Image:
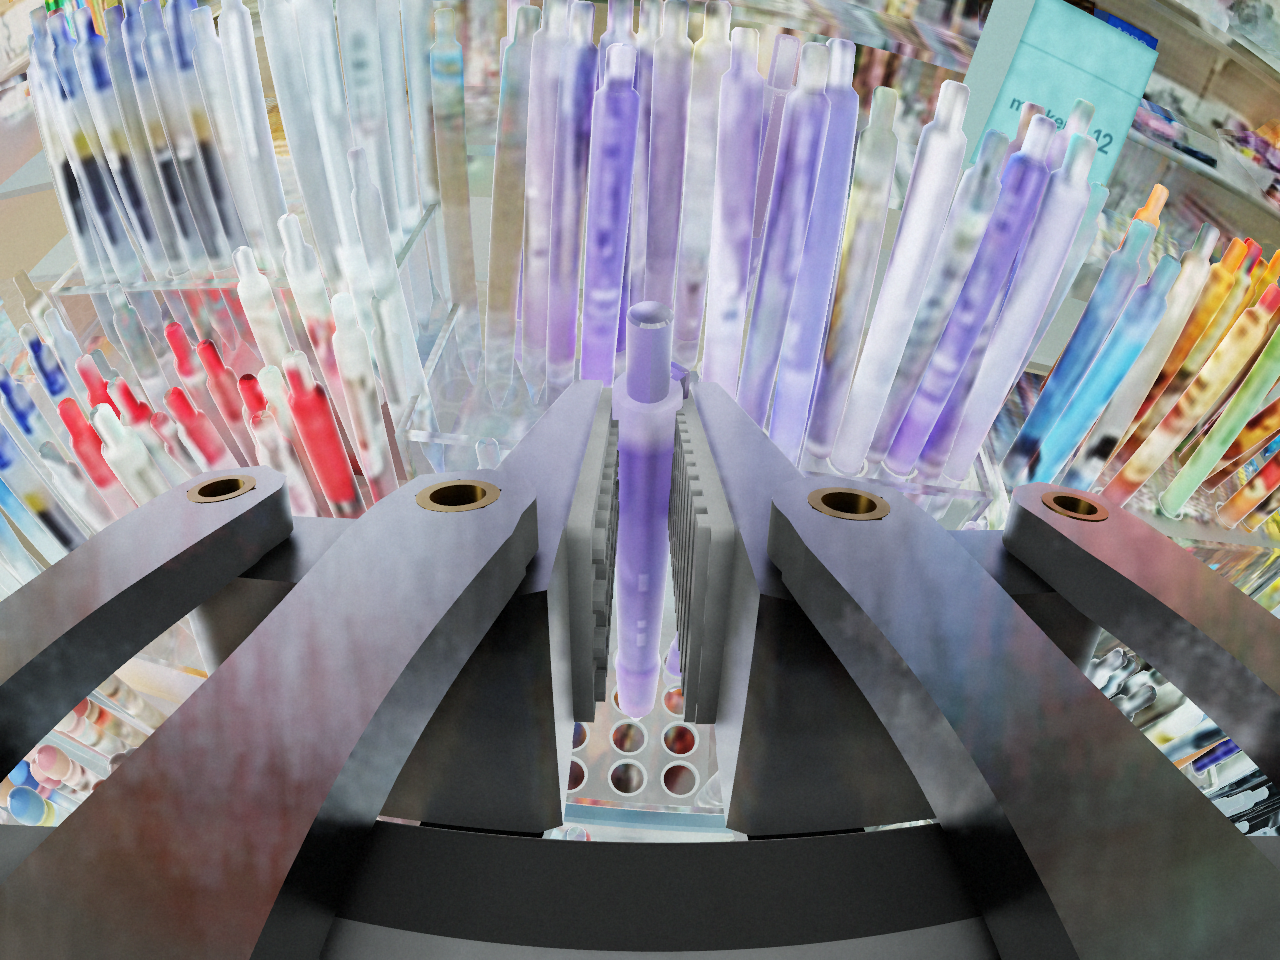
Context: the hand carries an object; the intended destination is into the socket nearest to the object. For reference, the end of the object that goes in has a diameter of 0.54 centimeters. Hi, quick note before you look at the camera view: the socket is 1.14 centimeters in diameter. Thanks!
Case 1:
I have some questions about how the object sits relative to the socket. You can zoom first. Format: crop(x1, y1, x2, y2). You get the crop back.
crop(570, 680, 700, 810)
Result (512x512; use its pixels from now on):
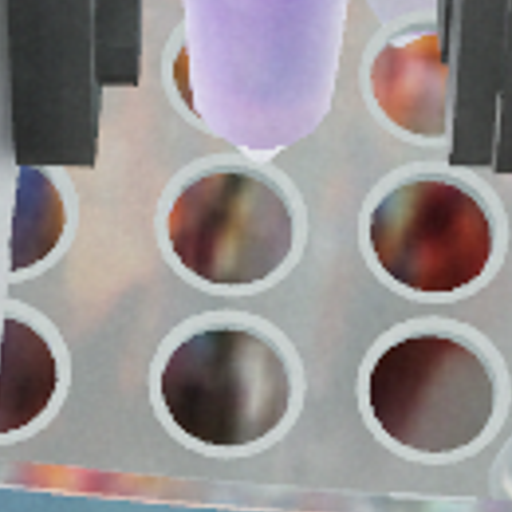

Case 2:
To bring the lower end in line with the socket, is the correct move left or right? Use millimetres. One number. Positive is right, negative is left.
-0.8

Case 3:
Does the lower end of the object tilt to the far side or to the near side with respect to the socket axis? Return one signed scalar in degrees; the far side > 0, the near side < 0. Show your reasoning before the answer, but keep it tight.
Lower end at (259, 155)
30 mm back along its center line: (265, 10)
If it were straight, that would be at (294, 28)
The difference has a component of 9.9 px to the far side
At about 13.66 px/mm, that's 9.9 / 13.66 = 0.7 mm
Its upper end leans asin(0.7 / 30) = 1° that way, so its lower end points to the near side
Answer: -1

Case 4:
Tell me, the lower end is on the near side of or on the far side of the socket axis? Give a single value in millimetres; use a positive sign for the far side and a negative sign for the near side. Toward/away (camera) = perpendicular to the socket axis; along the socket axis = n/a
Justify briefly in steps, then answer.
Lower end at (259, 155), socket at (231, 223)
Gap along the axis ≈ 32.4 mm
Pushed straight in, it lands at (231, 257)
Its miss has a component of 33.0 px to the near side
Scale that way ≈ 10.51 px/mm
Offset = 33.0 / 10.51 = 3.1 mm
Answer: -3.1

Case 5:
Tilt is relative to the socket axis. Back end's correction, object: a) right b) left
a

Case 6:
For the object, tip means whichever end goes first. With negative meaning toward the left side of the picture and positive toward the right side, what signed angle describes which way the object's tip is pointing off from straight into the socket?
+4°
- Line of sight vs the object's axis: 19 deg
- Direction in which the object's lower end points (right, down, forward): [-0.02, 0.65, 0.76]
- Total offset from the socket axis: 3.2 mm
